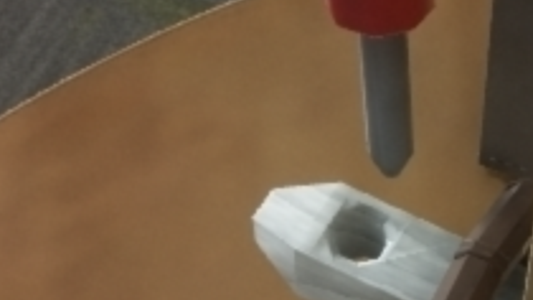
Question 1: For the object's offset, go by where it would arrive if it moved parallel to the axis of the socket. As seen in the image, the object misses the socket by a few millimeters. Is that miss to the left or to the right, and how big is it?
To the right, 4.4 mm
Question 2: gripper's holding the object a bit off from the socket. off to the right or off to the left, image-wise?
to the right
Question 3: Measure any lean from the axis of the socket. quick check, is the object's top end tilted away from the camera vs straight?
yes
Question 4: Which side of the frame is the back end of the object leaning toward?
Left
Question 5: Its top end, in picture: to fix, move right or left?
right
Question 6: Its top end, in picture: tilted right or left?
left
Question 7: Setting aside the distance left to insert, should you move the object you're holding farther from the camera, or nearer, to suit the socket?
Nearer
